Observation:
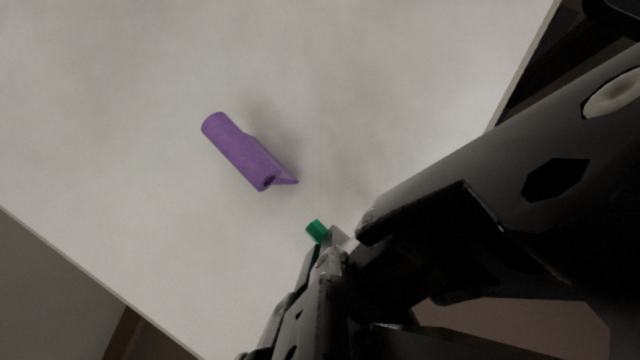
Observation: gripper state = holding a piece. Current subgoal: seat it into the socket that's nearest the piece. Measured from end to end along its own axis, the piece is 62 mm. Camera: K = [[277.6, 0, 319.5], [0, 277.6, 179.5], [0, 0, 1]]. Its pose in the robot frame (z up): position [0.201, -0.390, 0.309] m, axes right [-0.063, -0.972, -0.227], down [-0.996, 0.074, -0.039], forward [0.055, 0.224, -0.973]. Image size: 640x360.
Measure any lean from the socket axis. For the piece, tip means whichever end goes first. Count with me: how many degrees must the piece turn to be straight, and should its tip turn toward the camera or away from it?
7 degrees, toward the camera.
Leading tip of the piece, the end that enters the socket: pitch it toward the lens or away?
Toward the lens
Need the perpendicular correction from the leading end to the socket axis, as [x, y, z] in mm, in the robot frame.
[-1.5, 1.6, -10.6]
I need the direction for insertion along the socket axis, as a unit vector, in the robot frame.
[0.74, 0.67, 0.00]
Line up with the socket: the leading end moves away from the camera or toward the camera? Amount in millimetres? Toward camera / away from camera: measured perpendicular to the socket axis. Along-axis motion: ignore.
away, 10.8 mm
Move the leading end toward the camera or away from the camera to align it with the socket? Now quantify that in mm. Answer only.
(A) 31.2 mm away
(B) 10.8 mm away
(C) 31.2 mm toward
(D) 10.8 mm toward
B
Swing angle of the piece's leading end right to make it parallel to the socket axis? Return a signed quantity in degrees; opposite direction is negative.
0
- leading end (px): (310,225)
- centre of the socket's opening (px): (269,180)
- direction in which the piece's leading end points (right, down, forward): [-0.69, -0.65, 0.31]
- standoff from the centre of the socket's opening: 32.0 mm
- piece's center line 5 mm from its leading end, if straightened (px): (318,233)
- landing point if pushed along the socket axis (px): (263,176)
